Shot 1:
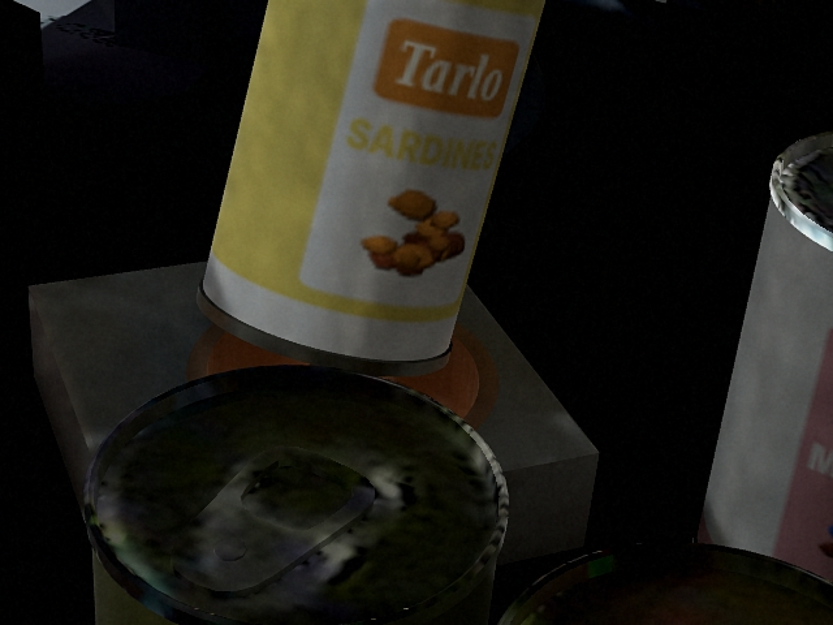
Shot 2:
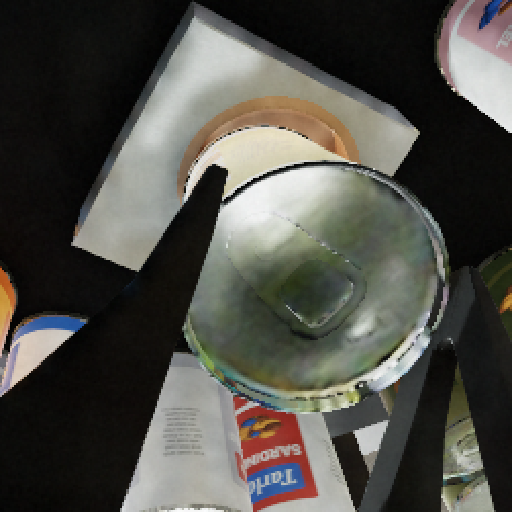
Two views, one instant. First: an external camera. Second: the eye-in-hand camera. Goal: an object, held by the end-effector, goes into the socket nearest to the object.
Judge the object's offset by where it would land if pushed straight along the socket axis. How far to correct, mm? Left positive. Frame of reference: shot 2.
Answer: -4.8 mm
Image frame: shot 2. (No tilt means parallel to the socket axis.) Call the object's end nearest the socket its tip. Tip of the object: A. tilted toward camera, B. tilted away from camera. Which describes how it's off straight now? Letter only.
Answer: B
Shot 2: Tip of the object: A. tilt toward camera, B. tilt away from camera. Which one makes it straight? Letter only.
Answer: A
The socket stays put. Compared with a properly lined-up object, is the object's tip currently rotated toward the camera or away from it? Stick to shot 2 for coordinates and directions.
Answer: The tip is rotated 18.7° away from the camera.
